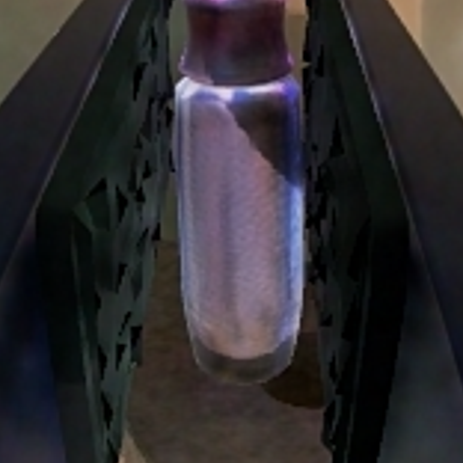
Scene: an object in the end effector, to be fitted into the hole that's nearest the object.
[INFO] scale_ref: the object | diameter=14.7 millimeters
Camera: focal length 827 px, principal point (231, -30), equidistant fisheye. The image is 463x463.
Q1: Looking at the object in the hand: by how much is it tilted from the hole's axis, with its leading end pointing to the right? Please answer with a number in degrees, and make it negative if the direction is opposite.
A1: -1.4
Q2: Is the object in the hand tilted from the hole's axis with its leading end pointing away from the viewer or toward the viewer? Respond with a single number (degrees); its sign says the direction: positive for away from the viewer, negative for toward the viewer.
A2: -6.8
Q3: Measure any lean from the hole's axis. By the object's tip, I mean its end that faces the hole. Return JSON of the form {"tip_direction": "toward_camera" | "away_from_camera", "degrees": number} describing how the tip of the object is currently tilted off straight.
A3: {"tip_direction": "toward_camera", "degrees": 6.8}
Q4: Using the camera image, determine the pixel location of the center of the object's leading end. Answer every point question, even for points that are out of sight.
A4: (244, 362)
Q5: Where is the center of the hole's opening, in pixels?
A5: (315, 368)
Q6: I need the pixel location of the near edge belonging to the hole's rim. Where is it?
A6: (318, 408)
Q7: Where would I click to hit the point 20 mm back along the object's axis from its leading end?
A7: (240, 226)
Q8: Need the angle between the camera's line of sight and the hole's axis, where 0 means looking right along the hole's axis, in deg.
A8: 47.7
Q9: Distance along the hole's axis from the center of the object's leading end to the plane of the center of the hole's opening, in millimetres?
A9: 2 mm
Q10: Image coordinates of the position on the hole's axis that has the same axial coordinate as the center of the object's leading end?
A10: (315, 356)
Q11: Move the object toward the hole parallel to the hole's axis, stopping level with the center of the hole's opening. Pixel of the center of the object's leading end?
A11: (245, 374)
